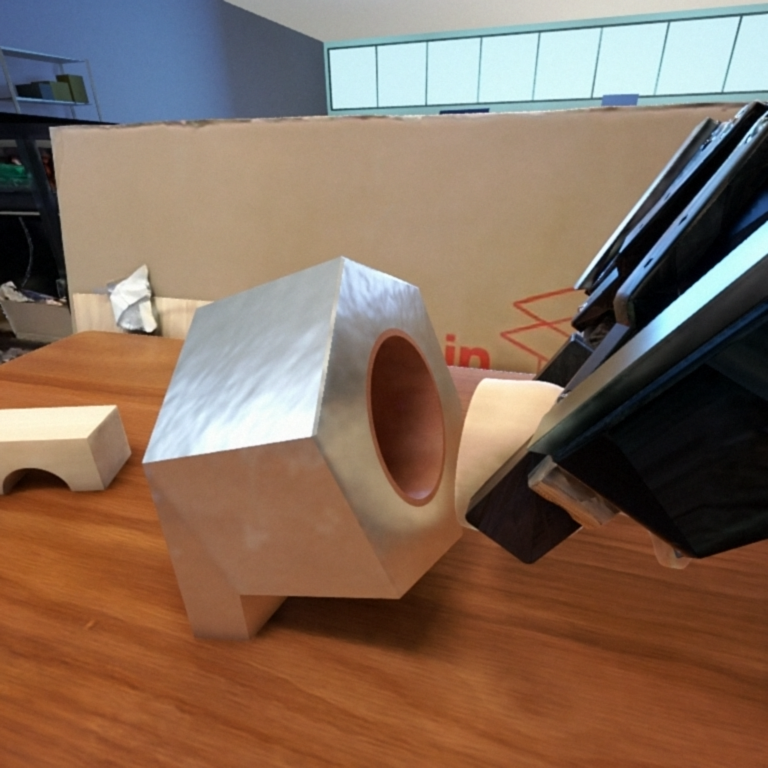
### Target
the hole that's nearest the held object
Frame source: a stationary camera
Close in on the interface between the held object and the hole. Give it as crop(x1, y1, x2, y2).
crop(300, 220, 650, 570)
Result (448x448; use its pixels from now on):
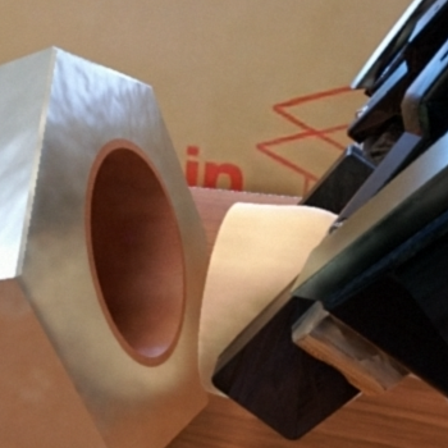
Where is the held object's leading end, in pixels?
(224, 296)
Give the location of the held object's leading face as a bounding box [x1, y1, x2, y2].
[197, 202, 245, 391]
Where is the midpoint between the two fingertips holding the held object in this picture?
(268, 331)
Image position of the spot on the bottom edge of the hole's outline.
(158, 355)
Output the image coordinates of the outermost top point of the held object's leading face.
(237, 202)
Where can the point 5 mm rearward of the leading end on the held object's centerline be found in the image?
(244, 299)
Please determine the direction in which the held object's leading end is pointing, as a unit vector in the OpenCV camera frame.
[-0.91, -0.13, 0.39]
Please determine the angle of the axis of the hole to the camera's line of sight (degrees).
66
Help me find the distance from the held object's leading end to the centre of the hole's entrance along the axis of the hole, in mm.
13.1
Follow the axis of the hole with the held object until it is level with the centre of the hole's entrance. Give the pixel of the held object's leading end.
(175, 301)
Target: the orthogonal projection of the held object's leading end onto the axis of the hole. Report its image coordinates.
(195, 241)
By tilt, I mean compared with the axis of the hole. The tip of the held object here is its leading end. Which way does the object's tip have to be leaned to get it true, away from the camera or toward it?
Away
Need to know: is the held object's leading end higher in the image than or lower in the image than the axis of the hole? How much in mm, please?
13.6 mm lower
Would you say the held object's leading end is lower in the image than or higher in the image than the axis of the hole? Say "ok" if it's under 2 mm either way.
Lower
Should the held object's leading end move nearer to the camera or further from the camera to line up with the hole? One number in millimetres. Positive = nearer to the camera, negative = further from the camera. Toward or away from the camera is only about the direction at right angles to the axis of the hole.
15.0
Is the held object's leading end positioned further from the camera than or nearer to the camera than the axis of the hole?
Further
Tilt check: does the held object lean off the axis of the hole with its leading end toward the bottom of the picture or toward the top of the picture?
Up
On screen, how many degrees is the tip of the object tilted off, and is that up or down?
17°, up
